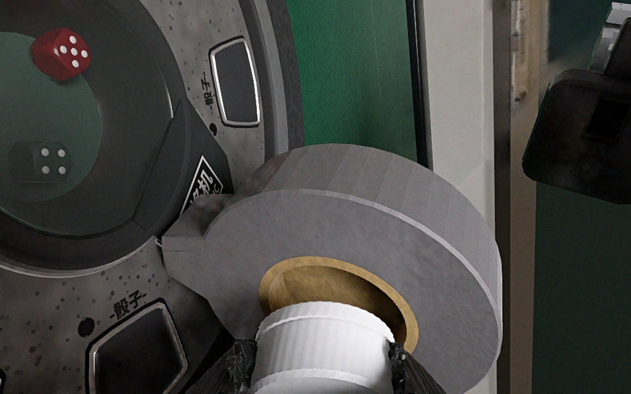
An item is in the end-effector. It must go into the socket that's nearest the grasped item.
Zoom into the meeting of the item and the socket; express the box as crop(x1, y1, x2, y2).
crop(220, 114, 500, 394)
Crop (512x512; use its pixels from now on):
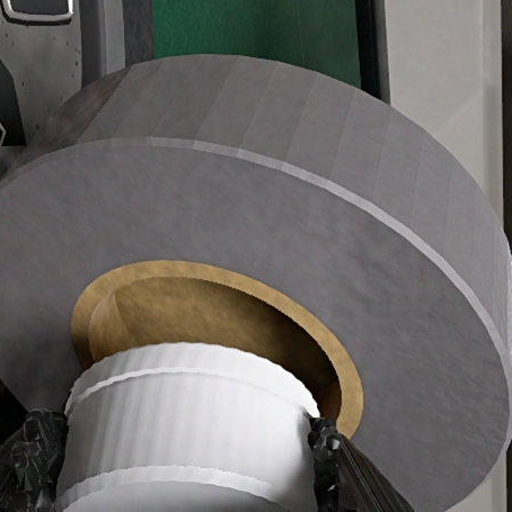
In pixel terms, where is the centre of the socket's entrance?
[209, 373]
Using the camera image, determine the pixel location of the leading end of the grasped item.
[192, 415]
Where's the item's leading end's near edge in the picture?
[219, 343]
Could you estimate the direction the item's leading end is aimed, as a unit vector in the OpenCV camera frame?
[0.07, -0.66, 0.75]
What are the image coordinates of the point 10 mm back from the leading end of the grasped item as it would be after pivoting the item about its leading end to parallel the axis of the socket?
[165, 486]
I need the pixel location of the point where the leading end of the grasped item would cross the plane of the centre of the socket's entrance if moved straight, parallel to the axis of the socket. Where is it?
[207, 373]
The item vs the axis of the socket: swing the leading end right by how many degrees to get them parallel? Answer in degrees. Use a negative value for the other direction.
15
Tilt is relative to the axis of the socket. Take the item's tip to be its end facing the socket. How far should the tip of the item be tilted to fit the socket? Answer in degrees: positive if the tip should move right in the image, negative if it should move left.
+15°
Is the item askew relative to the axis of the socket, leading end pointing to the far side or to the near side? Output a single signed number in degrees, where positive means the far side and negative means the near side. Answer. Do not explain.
-1
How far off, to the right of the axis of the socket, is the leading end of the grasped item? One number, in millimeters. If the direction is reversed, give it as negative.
-0.2
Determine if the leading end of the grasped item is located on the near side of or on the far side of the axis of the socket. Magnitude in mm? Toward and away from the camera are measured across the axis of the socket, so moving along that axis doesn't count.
Far side, 0.2 mm
